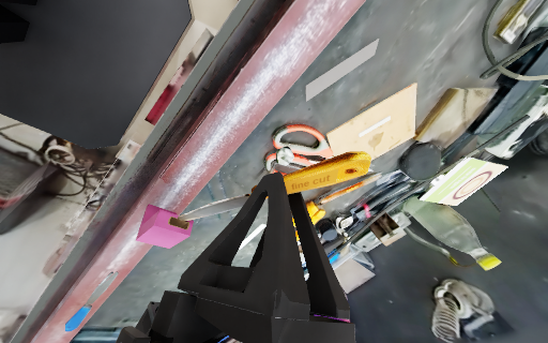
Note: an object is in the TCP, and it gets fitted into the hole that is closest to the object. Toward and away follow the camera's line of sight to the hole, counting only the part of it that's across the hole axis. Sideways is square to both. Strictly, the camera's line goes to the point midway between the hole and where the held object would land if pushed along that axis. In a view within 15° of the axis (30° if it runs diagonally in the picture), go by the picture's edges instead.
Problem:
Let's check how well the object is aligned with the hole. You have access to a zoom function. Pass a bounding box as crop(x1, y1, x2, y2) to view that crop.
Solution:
crop(130, 150, 240, 260)
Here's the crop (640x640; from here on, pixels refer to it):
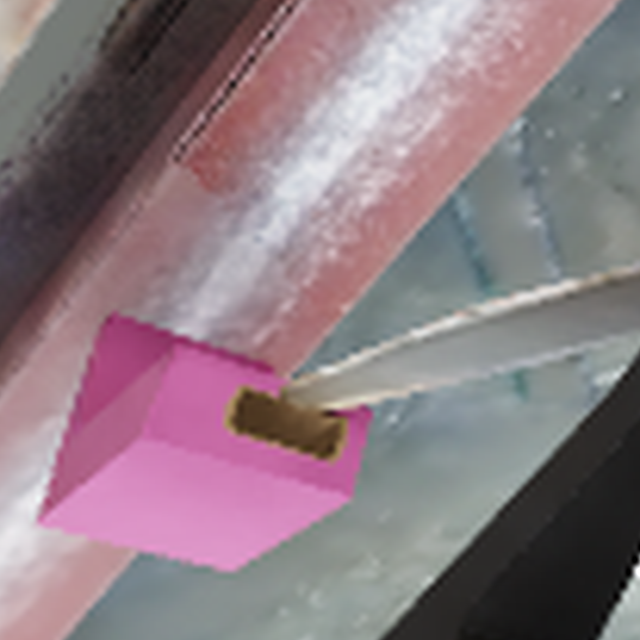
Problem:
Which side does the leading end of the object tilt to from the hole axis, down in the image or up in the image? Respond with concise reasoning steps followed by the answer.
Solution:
Leading end at (290, 400)
50 mm back along its center line: (461, 351)
If it were straight, that would be at (439, 291)
The difference has a component of 60.7 px down in the image
At about 6.38 px/mm, that's 60.7 / 6.38 = 9.5 mm
Its tail end leans asin(9.5 / 50) = 11° that way, so its leading end points up in the image
Answer: Up
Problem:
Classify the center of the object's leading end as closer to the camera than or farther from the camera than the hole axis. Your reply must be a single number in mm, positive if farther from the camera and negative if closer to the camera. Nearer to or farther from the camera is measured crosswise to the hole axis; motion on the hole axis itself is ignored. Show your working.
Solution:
Leading end at (290, 400), hole at (288, 424)
Gap along the axis ≈ 2.6 mm
Pushed straight in, it lands at (284, 405)
Its miss has a component of 8.6 px farther from the camera
Scale that way ≈ 5.42 px/mm
Offset = 8.6 / 5.42 = 1.6 mm
Answer: 1.6
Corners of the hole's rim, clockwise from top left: (241, 387), (345, 420), (334, 461), (227, 428)
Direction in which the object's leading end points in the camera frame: [-0.79, 0.29, 0.54]
